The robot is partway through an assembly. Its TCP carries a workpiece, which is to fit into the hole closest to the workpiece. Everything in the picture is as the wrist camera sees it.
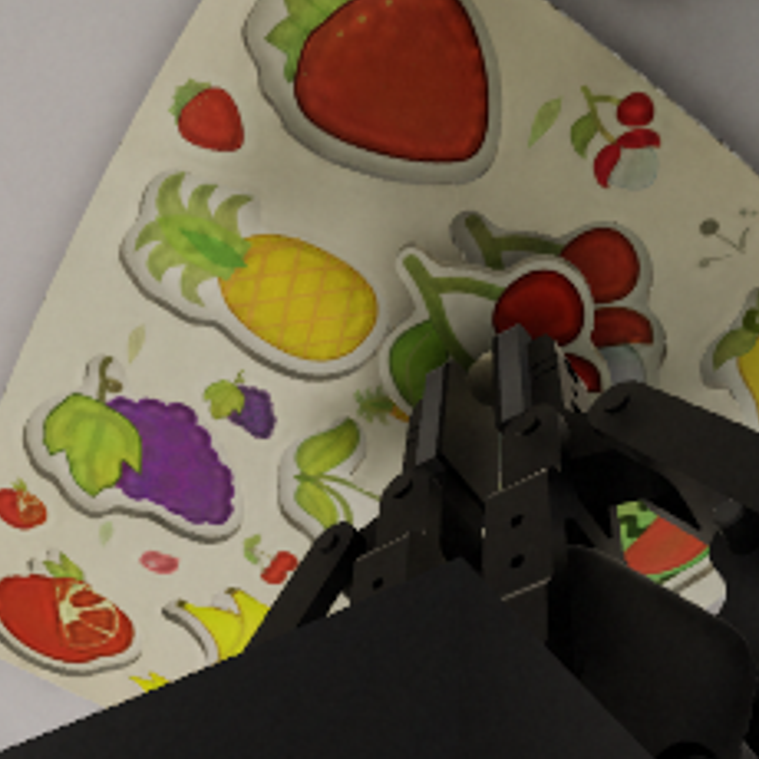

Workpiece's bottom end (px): (496, 369)
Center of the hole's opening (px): (551, 338)
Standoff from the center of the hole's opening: 3.6 mm
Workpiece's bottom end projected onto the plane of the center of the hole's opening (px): (496, 361)
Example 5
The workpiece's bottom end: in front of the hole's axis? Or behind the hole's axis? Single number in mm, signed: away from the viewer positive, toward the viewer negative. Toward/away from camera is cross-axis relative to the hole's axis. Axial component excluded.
5.8
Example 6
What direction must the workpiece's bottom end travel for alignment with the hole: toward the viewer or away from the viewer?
Toward
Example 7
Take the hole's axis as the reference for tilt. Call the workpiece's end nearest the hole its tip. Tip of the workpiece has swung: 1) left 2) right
2
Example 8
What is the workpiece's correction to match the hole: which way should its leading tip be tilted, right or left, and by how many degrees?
Left, 2 degrees
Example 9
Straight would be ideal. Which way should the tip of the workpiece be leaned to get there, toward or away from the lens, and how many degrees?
Toward the lens, 4°
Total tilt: 4°
